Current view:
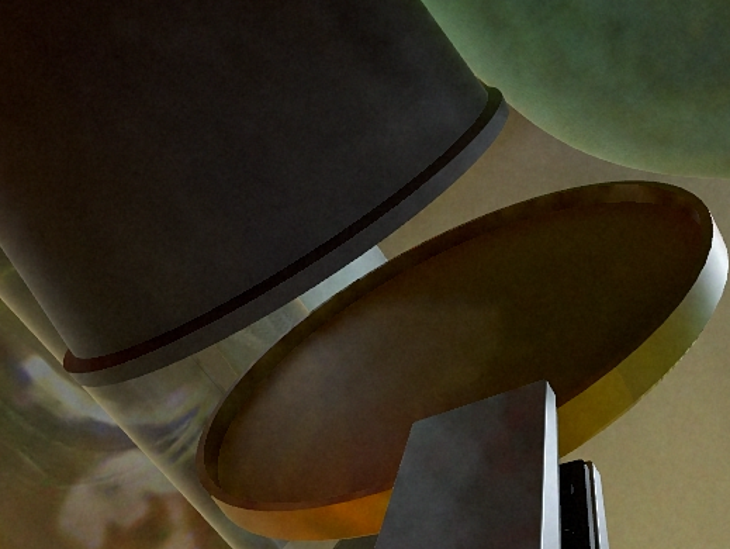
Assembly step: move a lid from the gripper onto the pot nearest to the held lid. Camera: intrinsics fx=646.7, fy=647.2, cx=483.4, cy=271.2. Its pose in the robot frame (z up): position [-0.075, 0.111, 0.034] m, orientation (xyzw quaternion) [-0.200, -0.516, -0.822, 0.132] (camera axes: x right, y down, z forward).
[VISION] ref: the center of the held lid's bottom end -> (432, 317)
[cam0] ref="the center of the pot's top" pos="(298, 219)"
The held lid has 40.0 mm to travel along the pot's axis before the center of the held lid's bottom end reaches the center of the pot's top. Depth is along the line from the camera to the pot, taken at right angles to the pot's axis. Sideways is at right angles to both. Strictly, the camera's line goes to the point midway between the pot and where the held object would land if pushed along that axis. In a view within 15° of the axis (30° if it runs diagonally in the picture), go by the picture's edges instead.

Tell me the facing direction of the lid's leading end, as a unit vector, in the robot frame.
[-0.01, 0.01, -1.00]

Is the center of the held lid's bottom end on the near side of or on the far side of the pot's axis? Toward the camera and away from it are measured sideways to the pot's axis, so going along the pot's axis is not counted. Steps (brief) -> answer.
Leading end at (432, 317), pot at (298, 219)
Gap along the axis ≈ 40.0 mm
Pushed straight on, it lands at (345, 182)
Its miss has a component of 6.3 px to the far side
Scale that way ≈ 0.82 px/mm
Offset = 6.3 / 0.82 = 7.7 mm
Answer: far side

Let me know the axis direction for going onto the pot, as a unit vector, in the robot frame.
[0.00, 0.00, -1.00]

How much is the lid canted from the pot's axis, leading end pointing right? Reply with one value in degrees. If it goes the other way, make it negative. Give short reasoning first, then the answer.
Leading end at (432, 317)
10 mm back along its center line: (451, 347)
If it were straight, that would be at (452, 347)
The difference has a component of 0.6 px left
At about 3.9 px/mm, that's 0.6 / 3.9 = 0.2 mm
Its tail end leans asin(0.2 / 10) = 1° that way, so its leading end points right
Answer: 1

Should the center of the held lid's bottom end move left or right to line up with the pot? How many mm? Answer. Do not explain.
left, 13.2 mm

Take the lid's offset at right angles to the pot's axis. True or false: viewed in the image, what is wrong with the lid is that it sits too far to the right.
True

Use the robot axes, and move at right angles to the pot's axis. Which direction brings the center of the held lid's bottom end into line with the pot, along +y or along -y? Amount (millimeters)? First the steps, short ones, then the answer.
Move right ≈ -13.2 mm, along [-0.93, 0.36, 0.00]
Move to the far side ≈ -7.6 mm, along [0.36, 0.93, 0.00]
y: -13.2 × 0.36 + -7.6 × 0.93 = -11.8 mm
Answer: -y, 11.8 mm

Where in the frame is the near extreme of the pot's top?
(321, 282)

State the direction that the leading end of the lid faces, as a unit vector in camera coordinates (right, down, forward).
[-0.45, -0.80, -0.38]

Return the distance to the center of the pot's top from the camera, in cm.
14.4 cm

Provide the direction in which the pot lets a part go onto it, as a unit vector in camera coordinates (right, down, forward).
[-0.46, -0.80, -0.39]

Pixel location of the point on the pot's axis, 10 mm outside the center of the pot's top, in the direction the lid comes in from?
(324, 256)
